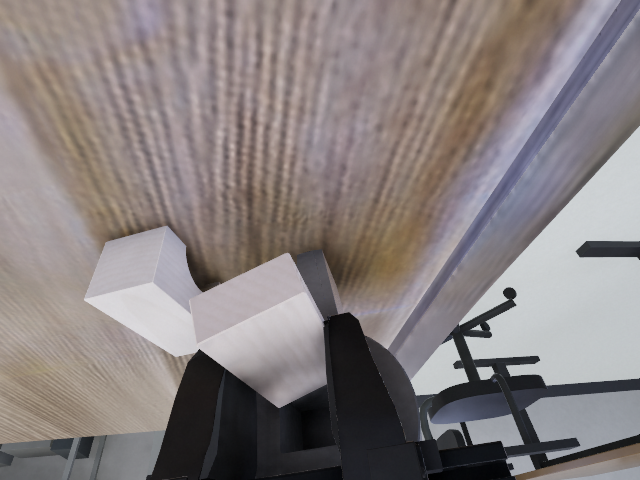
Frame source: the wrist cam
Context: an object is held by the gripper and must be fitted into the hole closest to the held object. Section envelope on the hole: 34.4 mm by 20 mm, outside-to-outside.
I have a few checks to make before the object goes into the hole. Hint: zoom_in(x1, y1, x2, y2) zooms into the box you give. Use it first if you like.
zoom_in(220, 260, 440, 480)
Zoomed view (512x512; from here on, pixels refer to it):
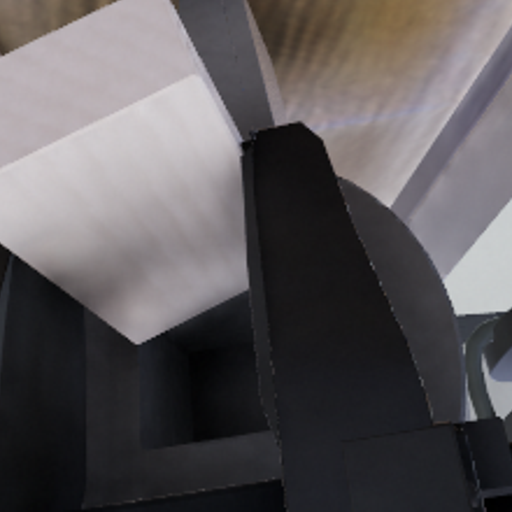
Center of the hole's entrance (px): (245, 358)
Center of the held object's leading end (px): (204, 262)
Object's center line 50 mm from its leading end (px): (92, 124)
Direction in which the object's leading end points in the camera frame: [0.24, 0.61, 0.76]
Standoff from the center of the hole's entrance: 2.0 mm
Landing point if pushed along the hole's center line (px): (207, 266)
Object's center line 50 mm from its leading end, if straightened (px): (90, 127)

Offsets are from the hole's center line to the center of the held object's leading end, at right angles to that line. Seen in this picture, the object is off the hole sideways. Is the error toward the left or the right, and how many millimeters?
Toward the left, 6.4 mm

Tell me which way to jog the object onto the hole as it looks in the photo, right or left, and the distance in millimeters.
Right, 6.4 millimeters

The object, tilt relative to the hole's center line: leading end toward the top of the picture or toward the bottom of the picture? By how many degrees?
0°

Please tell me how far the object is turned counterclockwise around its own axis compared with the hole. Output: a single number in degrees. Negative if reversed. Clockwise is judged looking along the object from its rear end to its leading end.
+16

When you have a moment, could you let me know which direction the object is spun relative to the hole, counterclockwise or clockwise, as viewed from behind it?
Counterclockwise

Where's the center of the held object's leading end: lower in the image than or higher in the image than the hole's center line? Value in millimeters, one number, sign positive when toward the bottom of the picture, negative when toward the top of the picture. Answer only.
-14.3

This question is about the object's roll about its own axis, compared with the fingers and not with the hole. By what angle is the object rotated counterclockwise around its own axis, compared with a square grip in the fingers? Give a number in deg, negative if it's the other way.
+16
